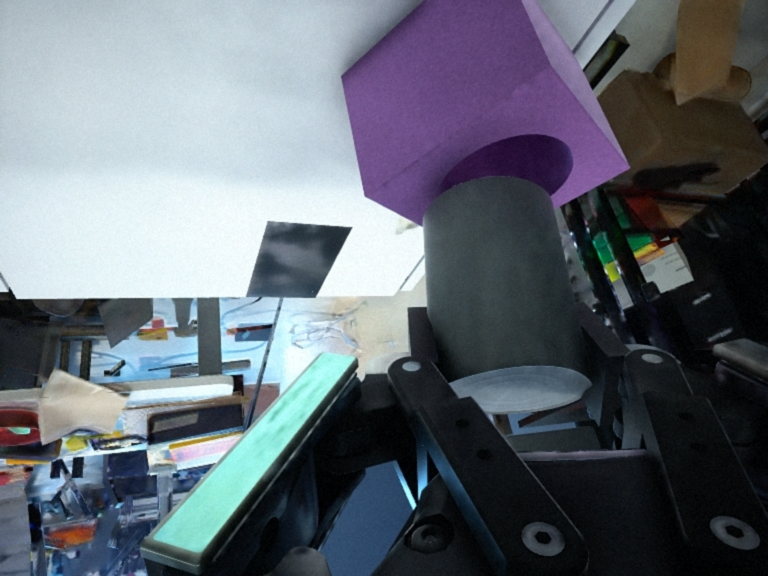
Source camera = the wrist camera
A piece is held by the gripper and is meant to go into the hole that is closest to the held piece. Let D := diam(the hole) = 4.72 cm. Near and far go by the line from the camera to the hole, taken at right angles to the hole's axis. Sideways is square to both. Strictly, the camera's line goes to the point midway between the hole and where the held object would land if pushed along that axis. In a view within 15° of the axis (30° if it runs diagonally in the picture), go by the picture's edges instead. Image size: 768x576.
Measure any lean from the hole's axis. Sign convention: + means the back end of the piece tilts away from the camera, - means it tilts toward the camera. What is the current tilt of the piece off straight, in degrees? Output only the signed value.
-6

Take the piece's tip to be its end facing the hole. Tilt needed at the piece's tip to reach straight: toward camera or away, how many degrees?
Toward, 6°

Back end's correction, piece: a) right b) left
a

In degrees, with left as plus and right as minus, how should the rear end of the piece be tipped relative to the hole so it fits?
-7°

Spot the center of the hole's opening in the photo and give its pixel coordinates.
(504, 183)

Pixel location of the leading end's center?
(486, 217)

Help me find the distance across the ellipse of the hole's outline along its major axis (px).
142

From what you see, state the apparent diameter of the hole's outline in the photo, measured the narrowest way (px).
76

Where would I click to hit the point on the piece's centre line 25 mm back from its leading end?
(495, 280)

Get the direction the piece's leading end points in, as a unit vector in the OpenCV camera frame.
[-0.02, -0.87, 0.50]

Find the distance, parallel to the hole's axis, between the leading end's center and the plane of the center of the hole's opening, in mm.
11.5 mm

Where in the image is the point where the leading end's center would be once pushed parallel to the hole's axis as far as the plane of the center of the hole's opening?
(478, 190)
